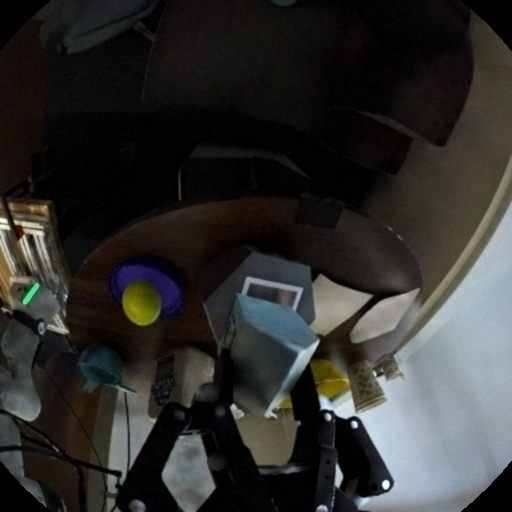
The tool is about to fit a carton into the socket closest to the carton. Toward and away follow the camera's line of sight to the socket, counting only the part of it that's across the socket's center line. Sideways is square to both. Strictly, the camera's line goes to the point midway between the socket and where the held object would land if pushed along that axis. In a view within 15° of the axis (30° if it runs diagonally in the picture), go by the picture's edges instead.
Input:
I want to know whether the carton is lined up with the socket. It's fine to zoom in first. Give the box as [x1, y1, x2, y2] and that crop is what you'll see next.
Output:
[150, 220, 350, 420]
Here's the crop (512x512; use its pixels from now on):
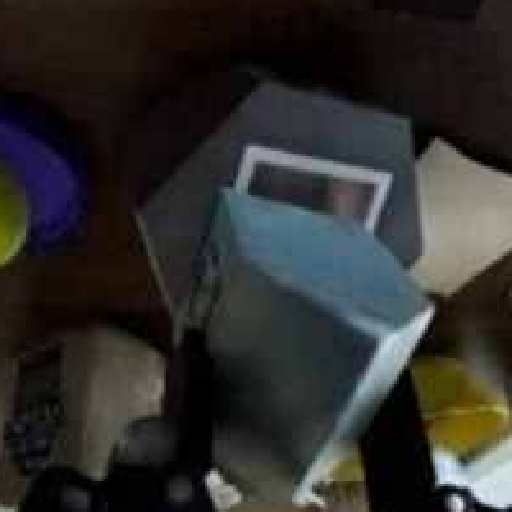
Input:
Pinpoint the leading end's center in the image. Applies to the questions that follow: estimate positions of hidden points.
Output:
(269, 276)
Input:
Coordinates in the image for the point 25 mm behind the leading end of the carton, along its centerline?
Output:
(283, 315)
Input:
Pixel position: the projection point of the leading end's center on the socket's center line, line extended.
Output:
(323, 265)
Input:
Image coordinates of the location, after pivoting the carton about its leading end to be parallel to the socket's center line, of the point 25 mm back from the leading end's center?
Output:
(299, 315)
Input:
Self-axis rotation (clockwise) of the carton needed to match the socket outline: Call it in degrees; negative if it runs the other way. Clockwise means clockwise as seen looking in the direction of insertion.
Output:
-3
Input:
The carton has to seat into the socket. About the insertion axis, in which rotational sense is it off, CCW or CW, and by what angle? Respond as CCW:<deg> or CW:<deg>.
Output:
CW:3
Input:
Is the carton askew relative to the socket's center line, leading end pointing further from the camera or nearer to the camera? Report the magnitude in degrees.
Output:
8° further
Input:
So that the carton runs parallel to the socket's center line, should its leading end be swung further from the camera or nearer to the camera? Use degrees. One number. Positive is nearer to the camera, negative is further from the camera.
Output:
8
